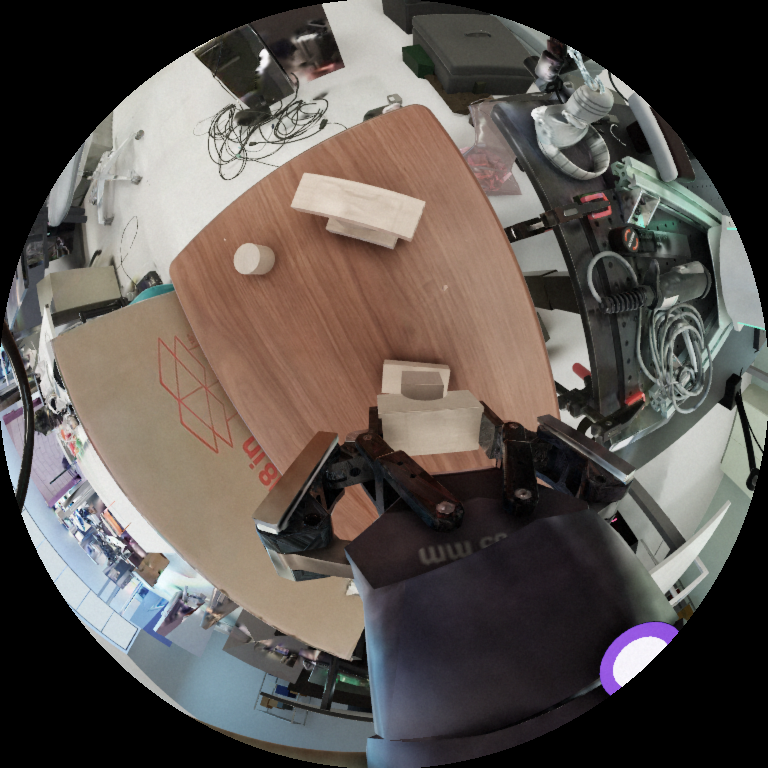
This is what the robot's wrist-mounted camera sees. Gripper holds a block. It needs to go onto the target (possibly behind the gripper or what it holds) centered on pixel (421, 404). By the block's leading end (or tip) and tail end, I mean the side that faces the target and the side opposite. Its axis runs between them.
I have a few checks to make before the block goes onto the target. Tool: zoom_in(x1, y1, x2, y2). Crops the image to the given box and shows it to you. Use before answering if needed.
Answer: zoom_in(360, 350, 500, 490)
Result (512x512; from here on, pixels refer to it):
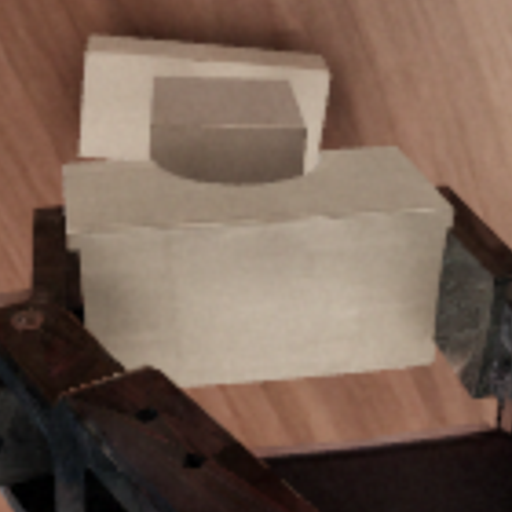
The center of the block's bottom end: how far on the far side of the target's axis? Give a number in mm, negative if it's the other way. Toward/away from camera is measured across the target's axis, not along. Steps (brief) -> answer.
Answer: Leading end at (233, 228), target at (225, 200)
Gap along the axis ≈ 5.8 mm
Pushed straight on, it lands at (232, 214)
Its miss has a component of 14.6 px further from the camera
Scale that way ≈ 4.8 px/mm
Offset = 14.6 / 4.8 = 3.0 mm
=> +3.0
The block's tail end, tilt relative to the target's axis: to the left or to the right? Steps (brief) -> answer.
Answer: Leading end at (233, 228)
20 mm back along its center line: (255, 278)
If it were straight, that would be at (240, 283)
The difference has a component of 15.3 px to the right
At about 6.07 px/mm, that's 15.3 / 6.07 = 2.5 mm
Its tail end leans asin(2.5 / 20) = 7° that way, so its leading end points to the left
=> right
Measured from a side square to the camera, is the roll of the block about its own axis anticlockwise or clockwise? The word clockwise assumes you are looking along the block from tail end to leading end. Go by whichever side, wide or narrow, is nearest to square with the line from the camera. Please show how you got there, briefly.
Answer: Across its leading end, its midline runs from (66, 237) to (391, 217)
Square to the camera, that would run from (81, 293) to (384, 160)
So it's rolled about 22° clockwise
=> clockwise
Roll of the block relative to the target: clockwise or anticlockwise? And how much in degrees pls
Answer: anticlockwise, 2 degrees
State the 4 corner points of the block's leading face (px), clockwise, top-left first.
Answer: (63, 162), (397, 145), (384, 286), (70, 307)
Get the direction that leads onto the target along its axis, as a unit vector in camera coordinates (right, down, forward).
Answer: [0.08, -0.35, 0.93]
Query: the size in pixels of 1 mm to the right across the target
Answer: 5.3
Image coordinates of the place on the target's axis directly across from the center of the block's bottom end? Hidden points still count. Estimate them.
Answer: (226, 214)
